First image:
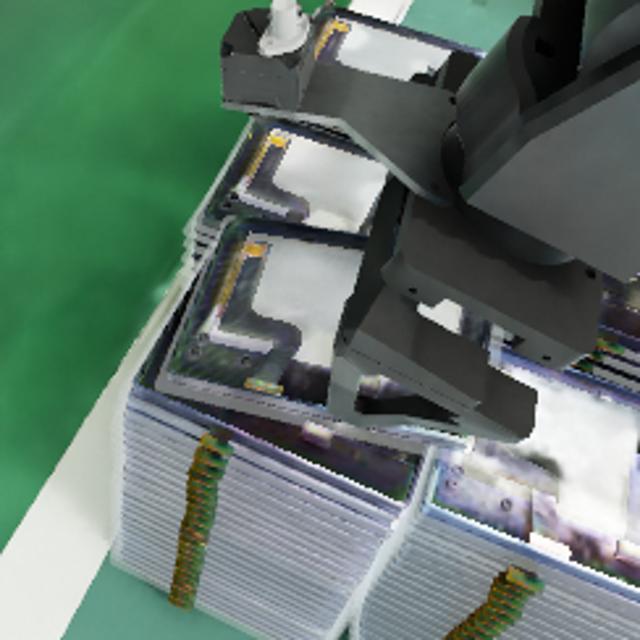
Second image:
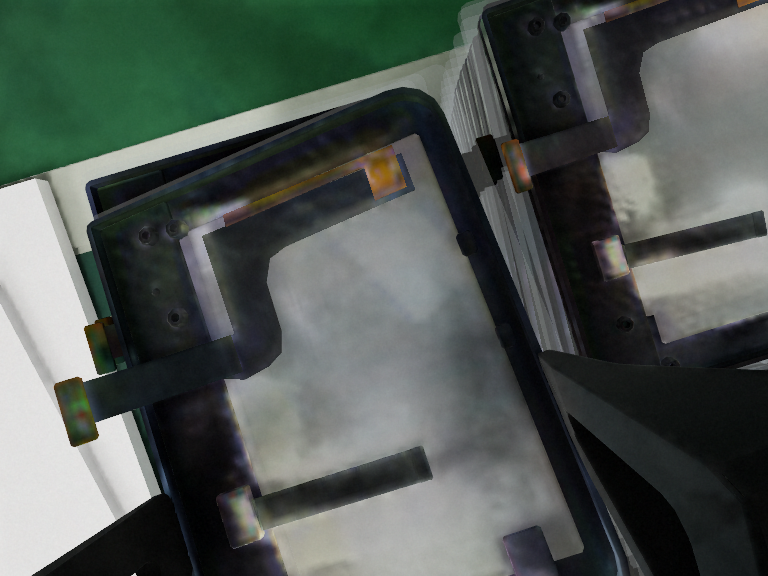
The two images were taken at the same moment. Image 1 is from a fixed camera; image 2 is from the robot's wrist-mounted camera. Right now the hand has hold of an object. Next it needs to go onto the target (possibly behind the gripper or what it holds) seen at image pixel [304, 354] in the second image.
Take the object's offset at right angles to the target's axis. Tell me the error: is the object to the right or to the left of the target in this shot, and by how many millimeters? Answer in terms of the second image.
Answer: To the right, 12.6 millimeters
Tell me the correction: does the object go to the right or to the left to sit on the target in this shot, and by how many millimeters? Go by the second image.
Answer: To the left, 12.6 millimeters
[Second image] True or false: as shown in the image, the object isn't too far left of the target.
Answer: True
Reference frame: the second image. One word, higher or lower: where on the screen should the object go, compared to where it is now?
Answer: higher
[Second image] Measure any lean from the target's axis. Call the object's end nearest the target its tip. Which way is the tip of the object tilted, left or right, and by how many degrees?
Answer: Right, 7 degrees
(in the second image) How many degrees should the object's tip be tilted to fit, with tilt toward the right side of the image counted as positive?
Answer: -7°
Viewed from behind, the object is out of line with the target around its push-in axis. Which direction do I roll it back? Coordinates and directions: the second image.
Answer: Clockwise
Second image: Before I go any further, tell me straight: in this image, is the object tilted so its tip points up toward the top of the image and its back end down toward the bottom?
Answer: No
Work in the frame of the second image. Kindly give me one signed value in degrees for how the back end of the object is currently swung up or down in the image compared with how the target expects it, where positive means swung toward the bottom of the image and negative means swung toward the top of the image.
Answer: -8°
